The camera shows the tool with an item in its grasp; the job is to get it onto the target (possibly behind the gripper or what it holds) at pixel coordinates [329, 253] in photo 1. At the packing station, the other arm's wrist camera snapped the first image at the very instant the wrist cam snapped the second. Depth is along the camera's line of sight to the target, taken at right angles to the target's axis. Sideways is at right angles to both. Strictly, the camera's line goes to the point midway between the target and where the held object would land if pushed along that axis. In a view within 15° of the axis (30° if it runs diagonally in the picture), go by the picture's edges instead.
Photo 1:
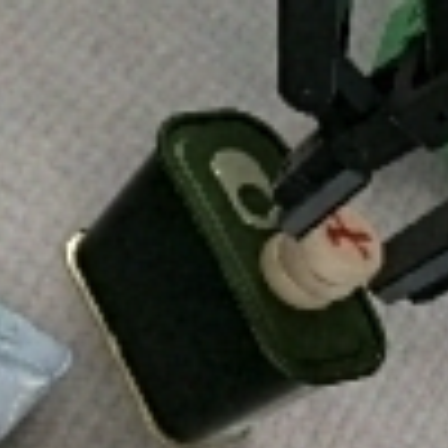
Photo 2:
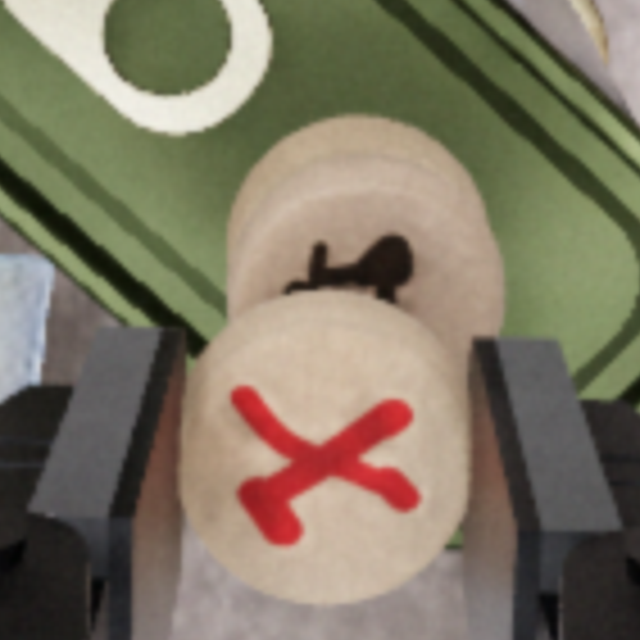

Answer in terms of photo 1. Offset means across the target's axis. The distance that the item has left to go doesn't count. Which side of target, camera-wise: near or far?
Near.

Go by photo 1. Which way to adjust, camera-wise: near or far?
Far.
